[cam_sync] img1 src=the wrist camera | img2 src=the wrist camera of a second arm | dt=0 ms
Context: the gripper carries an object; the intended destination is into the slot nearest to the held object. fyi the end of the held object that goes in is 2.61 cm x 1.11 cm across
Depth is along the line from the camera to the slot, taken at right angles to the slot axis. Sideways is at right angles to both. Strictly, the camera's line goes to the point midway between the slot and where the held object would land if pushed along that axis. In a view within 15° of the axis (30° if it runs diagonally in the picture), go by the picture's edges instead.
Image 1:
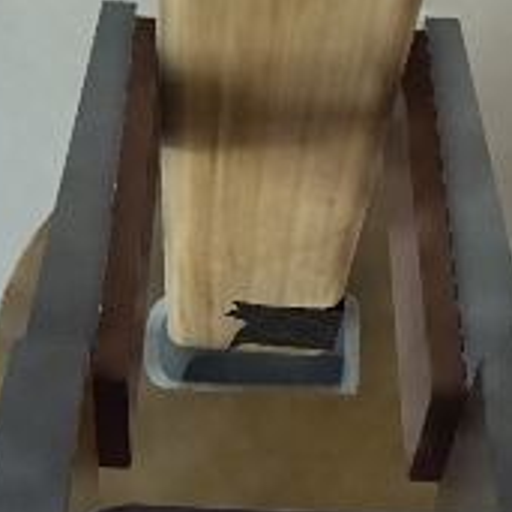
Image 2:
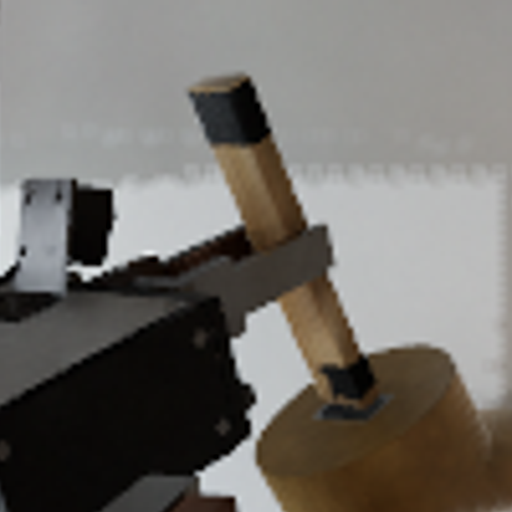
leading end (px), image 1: (249, 323)
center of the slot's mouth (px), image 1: (251, 340)
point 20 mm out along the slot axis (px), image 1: (238, 286)
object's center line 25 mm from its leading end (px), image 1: (256, 257)
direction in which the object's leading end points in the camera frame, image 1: [-0.04, 0.50, 0.87]
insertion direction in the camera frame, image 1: [0.10, 0.53, 0.84]
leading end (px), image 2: (350, 398)
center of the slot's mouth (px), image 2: (351, 407)
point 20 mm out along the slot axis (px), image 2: (329, 364)
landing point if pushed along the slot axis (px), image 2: (354, 404)
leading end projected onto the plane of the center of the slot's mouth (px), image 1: (251, 331)
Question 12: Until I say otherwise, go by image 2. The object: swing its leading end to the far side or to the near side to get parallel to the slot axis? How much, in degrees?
near side, 8 degrees
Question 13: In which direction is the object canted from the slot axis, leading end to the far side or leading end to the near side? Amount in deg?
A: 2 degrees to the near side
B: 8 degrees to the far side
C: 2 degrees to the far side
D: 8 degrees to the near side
B
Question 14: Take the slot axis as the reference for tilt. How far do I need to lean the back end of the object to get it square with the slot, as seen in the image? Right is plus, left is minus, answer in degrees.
-3°
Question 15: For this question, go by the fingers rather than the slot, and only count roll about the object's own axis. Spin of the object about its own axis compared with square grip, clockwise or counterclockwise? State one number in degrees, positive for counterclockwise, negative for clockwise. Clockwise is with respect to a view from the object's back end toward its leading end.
-1
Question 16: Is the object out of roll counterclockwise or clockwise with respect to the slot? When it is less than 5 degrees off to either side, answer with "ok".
ok
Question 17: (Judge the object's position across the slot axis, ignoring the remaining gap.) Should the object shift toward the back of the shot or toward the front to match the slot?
Toward the front
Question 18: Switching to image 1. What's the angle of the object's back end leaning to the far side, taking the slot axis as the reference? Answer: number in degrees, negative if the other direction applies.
-4
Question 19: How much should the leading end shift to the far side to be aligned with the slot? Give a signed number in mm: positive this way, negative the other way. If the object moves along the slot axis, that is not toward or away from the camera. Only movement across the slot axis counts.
-2
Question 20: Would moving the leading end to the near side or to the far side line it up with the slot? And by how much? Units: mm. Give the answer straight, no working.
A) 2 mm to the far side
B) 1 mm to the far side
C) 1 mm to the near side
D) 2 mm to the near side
D
